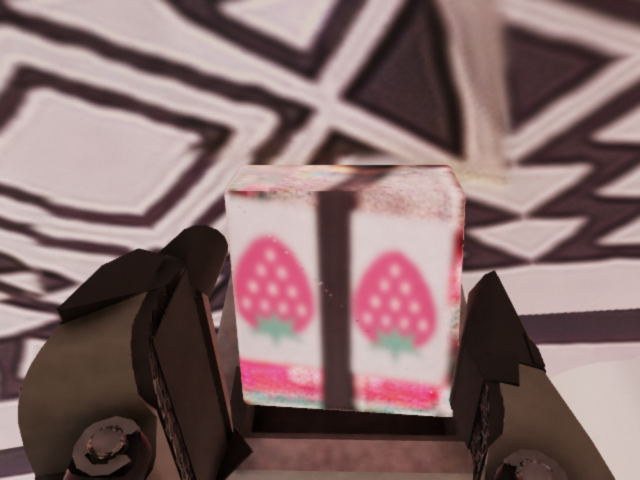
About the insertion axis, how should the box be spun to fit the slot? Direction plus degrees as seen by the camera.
CCW 2°
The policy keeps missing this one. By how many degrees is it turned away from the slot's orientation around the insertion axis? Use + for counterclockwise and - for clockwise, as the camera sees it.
-2°
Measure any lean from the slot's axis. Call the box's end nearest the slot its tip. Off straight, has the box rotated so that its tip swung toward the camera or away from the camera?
Toward the camera
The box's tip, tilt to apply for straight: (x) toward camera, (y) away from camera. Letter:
y
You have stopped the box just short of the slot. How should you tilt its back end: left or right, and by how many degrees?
Left, 2°
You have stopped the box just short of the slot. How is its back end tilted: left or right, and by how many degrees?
Right, 2°
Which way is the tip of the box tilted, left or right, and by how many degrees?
Left, 2 degrees
